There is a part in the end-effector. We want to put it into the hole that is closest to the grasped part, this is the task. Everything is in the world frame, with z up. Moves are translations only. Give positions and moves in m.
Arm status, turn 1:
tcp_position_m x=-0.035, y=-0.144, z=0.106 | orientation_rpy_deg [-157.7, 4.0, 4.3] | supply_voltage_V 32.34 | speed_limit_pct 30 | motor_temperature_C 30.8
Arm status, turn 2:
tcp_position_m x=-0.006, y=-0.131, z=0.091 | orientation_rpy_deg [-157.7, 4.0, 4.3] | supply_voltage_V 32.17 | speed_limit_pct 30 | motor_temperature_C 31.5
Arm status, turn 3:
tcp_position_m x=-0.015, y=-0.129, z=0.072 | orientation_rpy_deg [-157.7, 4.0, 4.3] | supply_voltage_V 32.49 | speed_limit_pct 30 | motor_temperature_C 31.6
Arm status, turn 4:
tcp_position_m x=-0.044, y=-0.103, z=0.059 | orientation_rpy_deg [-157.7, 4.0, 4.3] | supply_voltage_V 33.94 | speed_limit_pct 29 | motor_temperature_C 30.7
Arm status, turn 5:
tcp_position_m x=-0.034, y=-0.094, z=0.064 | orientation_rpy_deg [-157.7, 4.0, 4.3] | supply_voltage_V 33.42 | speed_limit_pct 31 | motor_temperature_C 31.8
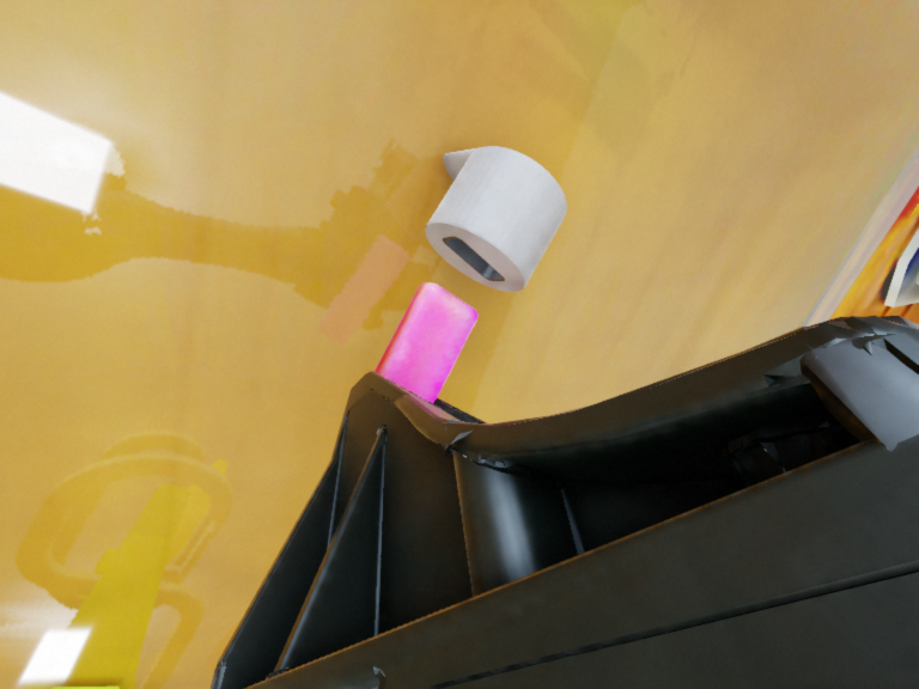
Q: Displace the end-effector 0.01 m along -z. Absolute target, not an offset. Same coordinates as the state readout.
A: x=-0.034, y=-0.094, z=0.054
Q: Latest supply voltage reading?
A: 33.42 V
